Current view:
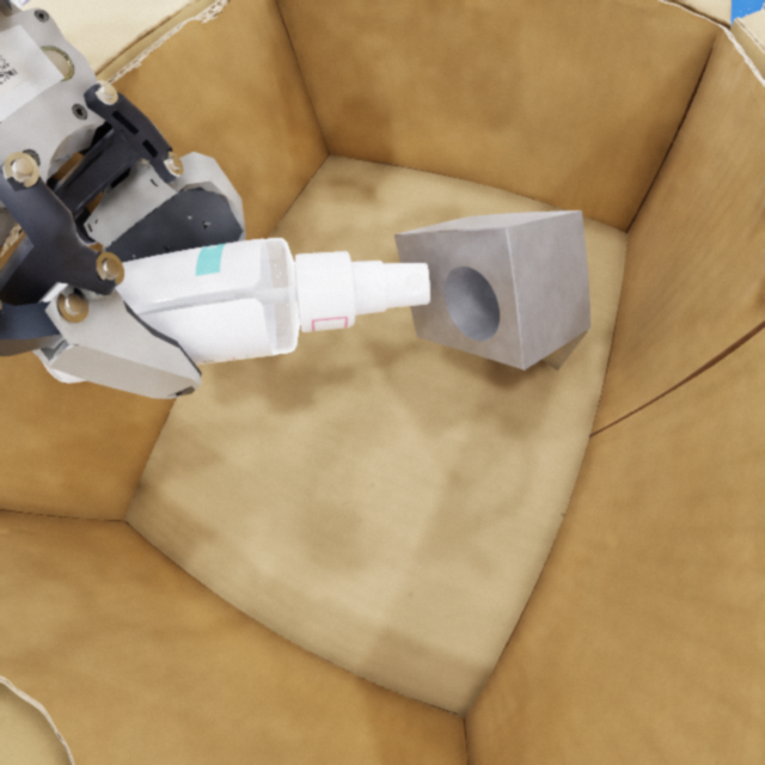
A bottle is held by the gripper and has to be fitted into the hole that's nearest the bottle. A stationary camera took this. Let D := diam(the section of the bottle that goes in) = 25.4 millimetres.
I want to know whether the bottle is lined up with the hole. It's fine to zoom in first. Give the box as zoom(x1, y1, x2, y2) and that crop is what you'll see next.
zoom(230, 190, 640, 600)
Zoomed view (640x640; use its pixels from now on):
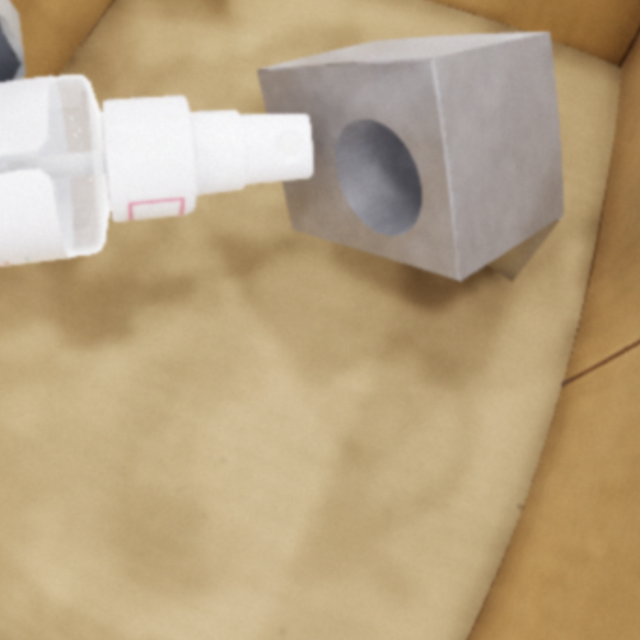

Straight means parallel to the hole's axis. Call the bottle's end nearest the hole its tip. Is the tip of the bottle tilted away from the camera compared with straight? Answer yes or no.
no

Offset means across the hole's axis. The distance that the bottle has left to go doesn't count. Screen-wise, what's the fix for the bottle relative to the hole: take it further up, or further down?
Take it further down on the screen.

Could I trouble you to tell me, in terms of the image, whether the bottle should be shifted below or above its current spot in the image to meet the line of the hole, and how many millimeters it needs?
Below, 12.2 mm

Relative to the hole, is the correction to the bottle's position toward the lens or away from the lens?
Toward the lens

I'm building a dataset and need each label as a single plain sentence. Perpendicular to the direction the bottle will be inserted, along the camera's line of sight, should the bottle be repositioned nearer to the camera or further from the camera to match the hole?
It should be repositioned nearer to the camera.

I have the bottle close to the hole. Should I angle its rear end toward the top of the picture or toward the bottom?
Bottom

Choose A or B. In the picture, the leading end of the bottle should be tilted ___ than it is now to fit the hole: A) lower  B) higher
B

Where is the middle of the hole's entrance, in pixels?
(375, 178)

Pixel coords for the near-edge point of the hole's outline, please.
(416, 166)

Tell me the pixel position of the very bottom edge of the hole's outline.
(397, 235)

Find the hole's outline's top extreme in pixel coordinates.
(353, 120)

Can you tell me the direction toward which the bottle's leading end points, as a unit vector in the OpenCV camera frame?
[0.98, -0.11, 0.17]

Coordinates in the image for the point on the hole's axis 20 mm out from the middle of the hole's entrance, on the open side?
(305, 208)

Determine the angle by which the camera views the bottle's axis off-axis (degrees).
72°

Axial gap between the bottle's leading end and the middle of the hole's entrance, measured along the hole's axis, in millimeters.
6.3 mm

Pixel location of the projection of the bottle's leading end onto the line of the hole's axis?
(355, 187)

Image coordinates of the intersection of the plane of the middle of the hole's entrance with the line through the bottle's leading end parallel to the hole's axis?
(328, 138)
